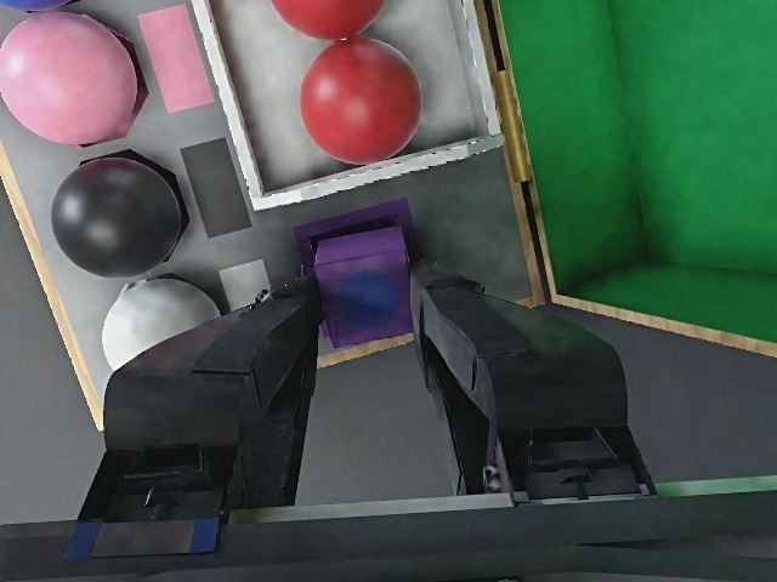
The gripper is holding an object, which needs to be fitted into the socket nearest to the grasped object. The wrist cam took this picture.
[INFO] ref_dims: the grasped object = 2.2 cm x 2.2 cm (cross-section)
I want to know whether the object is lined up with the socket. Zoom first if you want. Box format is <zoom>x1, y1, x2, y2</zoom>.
<zoom>250, 170, 430, 350</zoom>
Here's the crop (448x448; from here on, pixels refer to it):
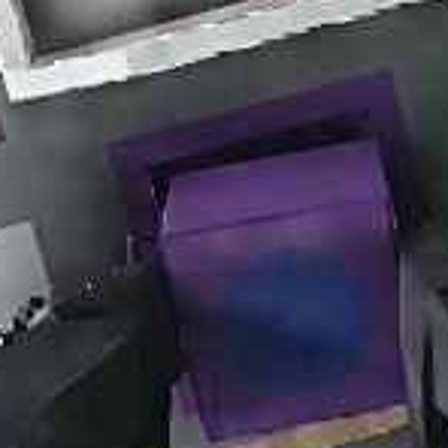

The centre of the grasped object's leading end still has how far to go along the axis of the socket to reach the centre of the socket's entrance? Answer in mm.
Can't tell exactly when looking along the axis: about 0 to 10 mm. A side view would help.

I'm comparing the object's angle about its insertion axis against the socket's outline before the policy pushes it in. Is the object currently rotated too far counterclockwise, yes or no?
No.

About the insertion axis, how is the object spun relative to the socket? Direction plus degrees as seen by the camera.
CW 2°

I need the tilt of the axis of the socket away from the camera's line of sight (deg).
11 degrees

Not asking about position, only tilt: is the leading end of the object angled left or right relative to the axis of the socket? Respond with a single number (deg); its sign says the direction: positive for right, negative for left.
+5

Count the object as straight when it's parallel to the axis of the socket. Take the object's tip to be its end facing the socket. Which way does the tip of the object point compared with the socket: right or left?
Right

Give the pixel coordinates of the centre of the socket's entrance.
[285, 246]

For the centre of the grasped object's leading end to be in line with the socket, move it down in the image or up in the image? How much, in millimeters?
Down, 0.1 mm

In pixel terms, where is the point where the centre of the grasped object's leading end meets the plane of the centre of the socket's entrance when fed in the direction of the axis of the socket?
[287, 244]

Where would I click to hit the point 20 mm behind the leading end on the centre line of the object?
[294, 315]

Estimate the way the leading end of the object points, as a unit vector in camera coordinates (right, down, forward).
[-0.04, -0.34, 0.94]

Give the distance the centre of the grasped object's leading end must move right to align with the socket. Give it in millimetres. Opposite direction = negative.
-0.2

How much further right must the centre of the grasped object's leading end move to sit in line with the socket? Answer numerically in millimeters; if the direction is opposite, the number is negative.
-0.2

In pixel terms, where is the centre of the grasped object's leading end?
[292, 252]

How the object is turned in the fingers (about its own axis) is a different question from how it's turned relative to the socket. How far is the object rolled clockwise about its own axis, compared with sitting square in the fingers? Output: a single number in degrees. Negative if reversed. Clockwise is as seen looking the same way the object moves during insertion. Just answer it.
-8

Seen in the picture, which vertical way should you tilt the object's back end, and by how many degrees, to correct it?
Up, 8°

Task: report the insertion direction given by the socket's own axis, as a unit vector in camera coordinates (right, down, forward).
[-0.14, -0.20, 0.97]
